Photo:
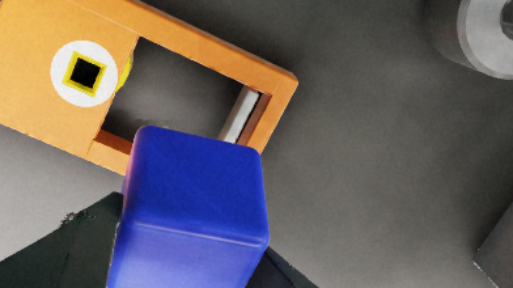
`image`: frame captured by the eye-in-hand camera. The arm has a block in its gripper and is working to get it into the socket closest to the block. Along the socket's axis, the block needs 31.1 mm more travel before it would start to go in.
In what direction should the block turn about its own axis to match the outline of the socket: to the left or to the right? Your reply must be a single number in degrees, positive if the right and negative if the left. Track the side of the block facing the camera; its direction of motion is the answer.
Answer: 10
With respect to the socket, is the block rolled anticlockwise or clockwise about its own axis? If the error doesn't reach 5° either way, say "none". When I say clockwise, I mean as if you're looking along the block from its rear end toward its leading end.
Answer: anticlockwise
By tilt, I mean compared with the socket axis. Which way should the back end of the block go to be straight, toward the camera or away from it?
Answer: Toward the camera, by 22°.
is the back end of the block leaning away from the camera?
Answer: yes
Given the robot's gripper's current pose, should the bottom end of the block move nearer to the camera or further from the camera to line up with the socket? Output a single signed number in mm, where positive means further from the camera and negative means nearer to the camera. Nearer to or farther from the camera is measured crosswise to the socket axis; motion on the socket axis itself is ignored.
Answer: -11.1
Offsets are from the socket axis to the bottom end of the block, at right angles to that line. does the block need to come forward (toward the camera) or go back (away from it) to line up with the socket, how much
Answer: forward, 11.1 mm
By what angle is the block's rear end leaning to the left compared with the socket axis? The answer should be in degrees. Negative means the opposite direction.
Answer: 0
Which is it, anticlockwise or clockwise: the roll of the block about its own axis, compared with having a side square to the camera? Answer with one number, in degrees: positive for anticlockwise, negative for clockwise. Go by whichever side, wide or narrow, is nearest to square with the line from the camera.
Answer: -13
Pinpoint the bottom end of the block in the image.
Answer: (187, 174)
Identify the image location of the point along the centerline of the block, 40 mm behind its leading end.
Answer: (184, 270)
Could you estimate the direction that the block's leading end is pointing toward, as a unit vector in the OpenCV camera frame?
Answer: [0.01, -0.67, 0.74]
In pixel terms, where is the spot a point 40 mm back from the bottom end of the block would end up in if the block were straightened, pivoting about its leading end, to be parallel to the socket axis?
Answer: (186, 228)
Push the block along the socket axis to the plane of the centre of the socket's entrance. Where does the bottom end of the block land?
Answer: (187, 145)
